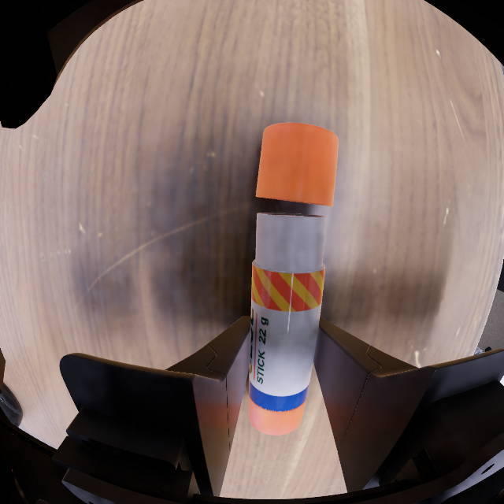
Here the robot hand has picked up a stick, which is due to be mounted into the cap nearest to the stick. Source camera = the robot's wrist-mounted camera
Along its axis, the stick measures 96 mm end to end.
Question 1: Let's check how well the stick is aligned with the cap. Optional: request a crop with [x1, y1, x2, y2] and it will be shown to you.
[120, 180, 380, 440]
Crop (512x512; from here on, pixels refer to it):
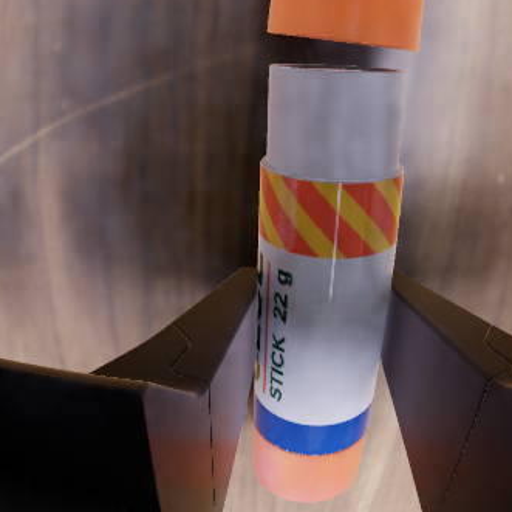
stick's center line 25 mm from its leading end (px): [330, 200]
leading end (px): [337, 67]
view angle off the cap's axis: 89.2°
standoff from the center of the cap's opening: 4.8 mm
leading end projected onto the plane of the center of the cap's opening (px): [340, 40]
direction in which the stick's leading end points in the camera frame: [0.03, -0.98, -0.19]
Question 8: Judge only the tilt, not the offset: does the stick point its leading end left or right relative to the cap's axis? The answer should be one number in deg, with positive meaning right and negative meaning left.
-4.7
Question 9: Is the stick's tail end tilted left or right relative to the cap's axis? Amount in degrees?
right, 4.7°
